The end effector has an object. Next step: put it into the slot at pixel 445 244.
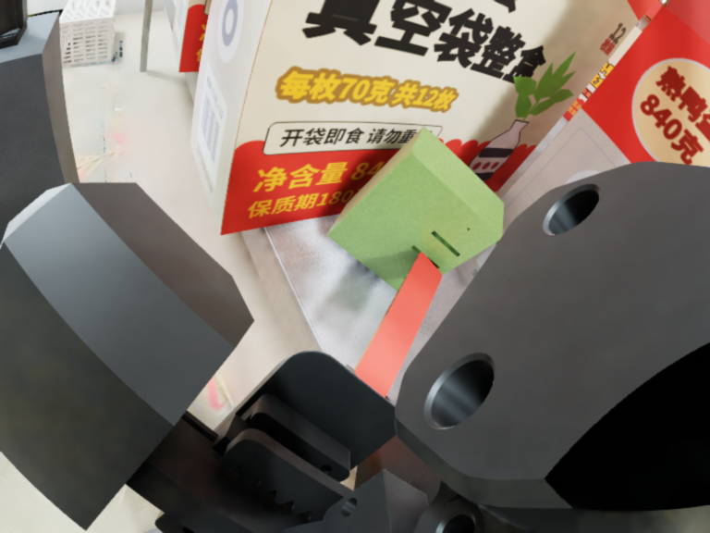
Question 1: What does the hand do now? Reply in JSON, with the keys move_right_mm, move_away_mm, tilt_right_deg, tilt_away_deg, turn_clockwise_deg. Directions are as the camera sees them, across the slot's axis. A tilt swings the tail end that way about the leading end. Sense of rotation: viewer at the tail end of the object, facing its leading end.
{"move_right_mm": 4.7, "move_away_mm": -12.8, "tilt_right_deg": 6, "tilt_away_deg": 1, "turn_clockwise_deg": -5}

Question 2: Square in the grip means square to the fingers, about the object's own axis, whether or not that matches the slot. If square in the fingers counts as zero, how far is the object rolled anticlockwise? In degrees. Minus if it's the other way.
-5.0

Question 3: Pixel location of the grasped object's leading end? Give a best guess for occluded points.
x=431, y=263

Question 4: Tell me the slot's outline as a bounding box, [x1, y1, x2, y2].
[430, 230, 460, 256]

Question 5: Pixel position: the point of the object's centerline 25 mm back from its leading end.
x=415, y=295

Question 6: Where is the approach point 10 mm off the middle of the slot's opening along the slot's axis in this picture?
x=442, y=256

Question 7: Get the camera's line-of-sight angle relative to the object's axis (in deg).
44.2

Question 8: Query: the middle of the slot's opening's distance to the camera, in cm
19.1 cm

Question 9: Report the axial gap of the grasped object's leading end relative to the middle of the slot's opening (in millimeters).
4

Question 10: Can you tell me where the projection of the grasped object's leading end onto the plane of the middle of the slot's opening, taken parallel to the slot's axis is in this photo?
x=432, y=258
